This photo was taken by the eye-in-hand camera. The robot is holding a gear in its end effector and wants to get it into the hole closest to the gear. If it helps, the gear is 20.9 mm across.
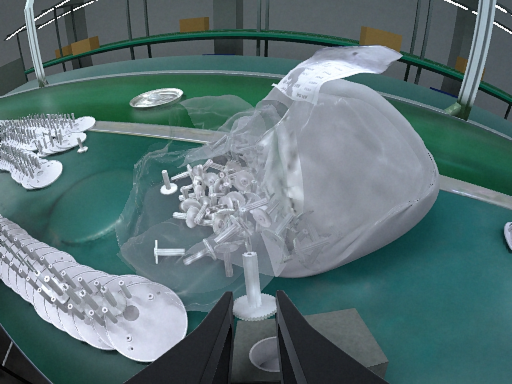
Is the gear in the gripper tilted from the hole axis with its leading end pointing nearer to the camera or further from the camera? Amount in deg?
1 deg further
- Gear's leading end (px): (255, 310)
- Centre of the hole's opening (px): (276, 352)
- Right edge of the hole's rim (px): (302, 349)
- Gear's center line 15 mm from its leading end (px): (252, 281)
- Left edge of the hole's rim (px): (251, 354)
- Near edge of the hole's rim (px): (279, 370)
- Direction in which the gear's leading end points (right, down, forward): [0.08, 0.99, 0.11]
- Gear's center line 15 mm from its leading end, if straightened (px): (252, 280)
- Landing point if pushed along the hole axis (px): (260, 354)
